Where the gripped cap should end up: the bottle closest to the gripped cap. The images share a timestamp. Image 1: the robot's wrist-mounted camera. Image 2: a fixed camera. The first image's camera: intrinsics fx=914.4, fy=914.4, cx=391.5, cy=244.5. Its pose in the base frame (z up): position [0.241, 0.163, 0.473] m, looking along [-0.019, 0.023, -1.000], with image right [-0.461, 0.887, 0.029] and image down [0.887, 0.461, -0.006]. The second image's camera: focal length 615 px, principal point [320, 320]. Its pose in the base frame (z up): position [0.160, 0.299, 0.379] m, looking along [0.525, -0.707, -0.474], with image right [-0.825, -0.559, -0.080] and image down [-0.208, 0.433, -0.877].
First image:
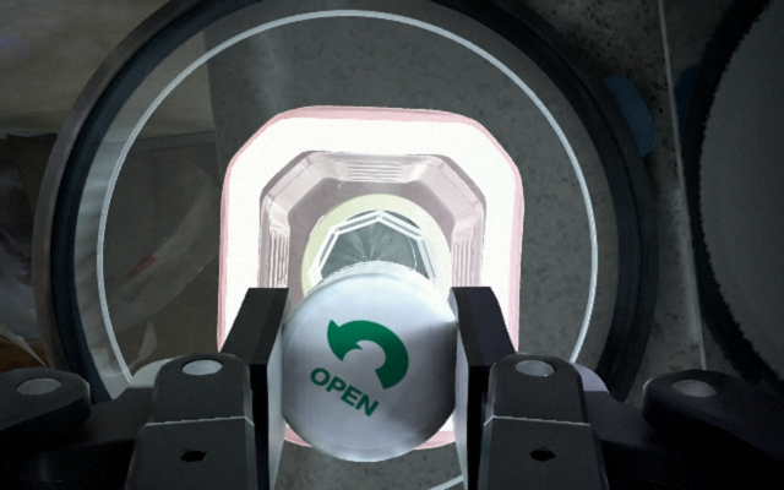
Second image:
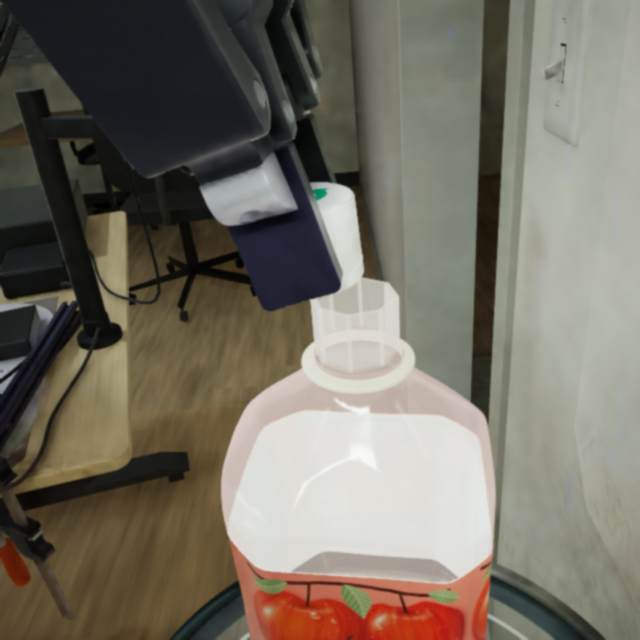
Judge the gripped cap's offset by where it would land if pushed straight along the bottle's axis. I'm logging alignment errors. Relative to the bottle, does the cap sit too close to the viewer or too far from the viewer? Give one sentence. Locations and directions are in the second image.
It sits too far from the viewer.
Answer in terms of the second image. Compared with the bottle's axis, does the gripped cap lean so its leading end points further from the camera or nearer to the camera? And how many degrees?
nearer, 1°
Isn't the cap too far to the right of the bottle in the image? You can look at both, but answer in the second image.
No
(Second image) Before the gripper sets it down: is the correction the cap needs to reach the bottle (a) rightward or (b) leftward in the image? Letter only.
a
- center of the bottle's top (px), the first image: [375, 277]
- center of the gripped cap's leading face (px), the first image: [373, 349]
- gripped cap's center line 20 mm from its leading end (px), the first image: [373, 366]
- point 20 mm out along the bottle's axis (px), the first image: [376, 281]
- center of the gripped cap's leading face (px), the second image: [308, 277]
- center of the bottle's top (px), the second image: [353, 295]
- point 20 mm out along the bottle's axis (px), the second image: [349, 228]
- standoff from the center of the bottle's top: 6 mm
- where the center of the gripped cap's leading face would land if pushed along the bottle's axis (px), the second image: [309, 295]
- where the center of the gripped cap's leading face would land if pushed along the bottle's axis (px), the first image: [373, 345]
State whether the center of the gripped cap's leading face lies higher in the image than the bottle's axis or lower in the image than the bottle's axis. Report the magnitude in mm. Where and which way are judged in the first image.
lower, 13 mm
